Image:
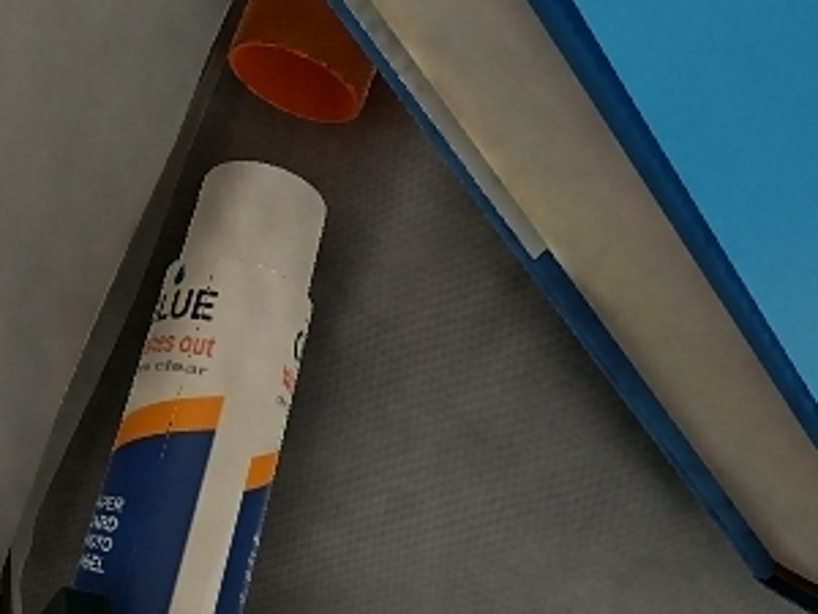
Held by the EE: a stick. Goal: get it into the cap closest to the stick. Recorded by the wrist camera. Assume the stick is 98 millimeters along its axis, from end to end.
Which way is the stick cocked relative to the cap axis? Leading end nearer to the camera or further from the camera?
Further
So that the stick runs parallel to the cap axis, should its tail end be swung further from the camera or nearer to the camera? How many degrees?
Further, 17°
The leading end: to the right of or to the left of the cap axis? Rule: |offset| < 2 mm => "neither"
Right
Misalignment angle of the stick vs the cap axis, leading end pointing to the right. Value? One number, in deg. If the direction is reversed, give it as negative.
-5
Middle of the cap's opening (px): [294, 85]
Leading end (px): [264, 200]
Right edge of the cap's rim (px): [353, 112]
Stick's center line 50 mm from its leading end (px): [195, 459]
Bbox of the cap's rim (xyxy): [233, 44, 355, 120]
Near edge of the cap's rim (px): [304, 56]
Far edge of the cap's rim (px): [285, 109]
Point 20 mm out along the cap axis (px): [256, 184]
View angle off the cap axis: 67°
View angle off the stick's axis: 59°
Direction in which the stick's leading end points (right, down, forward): [0.22, -0.93, 0.29]
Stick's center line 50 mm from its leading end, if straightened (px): [168, 451]
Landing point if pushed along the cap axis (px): [307, 89]
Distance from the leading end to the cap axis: 2.7 mm
